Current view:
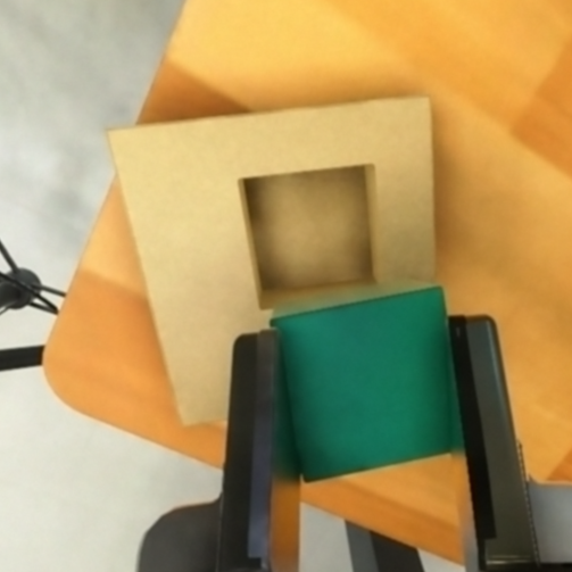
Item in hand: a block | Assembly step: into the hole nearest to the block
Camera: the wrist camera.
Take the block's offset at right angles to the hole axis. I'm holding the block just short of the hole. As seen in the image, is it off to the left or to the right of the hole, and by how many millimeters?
To the right, 1 mm

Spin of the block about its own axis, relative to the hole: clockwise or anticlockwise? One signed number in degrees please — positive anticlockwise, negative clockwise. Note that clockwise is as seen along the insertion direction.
4

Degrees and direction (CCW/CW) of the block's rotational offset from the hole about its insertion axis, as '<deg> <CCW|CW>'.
4 CCW

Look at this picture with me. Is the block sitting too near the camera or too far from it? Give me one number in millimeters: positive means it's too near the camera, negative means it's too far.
-22 mm

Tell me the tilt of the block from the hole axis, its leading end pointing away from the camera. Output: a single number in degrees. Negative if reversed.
12

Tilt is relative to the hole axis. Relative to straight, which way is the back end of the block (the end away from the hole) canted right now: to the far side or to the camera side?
Camera side

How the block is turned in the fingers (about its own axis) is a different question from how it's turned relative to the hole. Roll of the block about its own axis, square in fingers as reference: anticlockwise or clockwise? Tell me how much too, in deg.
Anticlockwise, 5 degrees

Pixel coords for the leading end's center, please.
[353, 356]

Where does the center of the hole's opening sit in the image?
[314, 239]

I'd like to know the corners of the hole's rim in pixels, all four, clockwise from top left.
[236, 178], [374, 162], [384, 294], [259, 310]

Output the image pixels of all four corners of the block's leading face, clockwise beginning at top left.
[274, 303], [408, 277], [428, 406], [301, 432]

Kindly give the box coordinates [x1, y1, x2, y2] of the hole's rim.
[236, 162, 384, 310]

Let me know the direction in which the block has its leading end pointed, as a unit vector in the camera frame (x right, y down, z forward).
[-0.09, -0.20, 0.98]

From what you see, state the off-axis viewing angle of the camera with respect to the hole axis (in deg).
12 degrees

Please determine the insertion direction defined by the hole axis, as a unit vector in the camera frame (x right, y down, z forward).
[-0.11, -0.41, 0.91]

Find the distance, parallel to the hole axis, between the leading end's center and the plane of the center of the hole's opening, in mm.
Can't tell exactly from nearly end-on: roughly 13 to 28 mm. A look from the side would help.

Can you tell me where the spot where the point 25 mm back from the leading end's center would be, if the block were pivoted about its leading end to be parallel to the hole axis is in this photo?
[371, 411]
